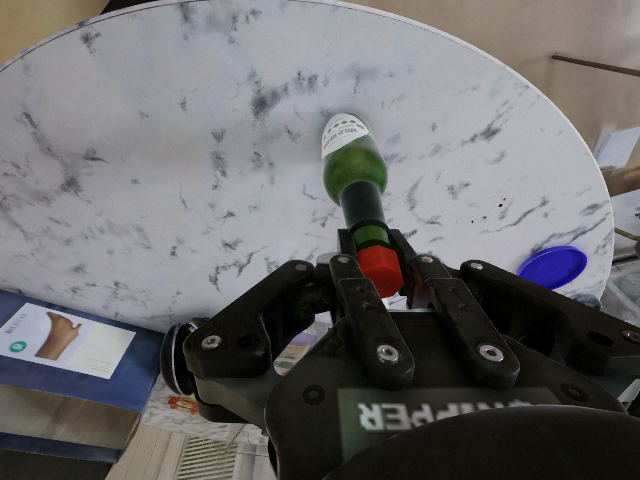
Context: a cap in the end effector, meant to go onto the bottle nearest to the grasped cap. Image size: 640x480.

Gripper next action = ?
Shift the cap 2.2 mm closer to the camera. Then guide it straight on.

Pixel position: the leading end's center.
(374, 263)

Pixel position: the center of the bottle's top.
(372, 254)

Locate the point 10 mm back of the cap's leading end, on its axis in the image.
(377, 277)

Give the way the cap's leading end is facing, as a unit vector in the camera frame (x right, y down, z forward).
[-0.01, -0.62, 0.78]

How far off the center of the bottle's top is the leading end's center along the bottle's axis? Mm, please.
4.8 mm

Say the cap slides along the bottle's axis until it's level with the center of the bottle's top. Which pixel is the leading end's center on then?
(373, 257)
